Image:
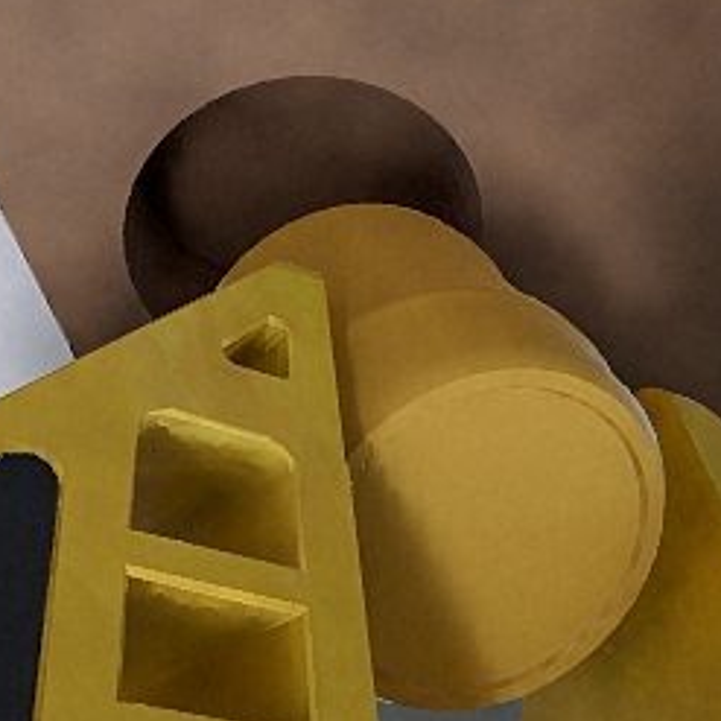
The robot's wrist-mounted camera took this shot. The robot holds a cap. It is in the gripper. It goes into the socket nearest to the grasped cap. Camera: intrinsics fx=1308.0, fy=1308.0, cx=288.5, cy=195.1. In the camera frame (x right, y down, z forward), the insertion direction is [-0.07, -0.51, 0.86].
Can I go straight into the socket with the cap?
No. Swing the cap's rear end 13.3° left and 11.0° away from the camera, pivoting on its leading end. Shift the cap 3 mm left and 9 mm towards the camera. Then guide it straight in.
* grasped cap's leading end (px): (353, 363)
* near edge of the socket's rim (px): (277, 78)
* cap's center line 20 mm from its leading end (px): (424, 459)
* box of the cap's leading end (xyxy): [187, 202, 507, 512]
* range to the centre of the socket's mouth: 13.5 cm
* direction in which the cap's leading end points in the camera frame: [-0.26, -0.30, 0.92]
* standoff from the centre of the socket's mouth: 10 mm
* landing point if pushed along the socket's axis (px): (342, 304)
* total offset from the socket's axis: 10 mm
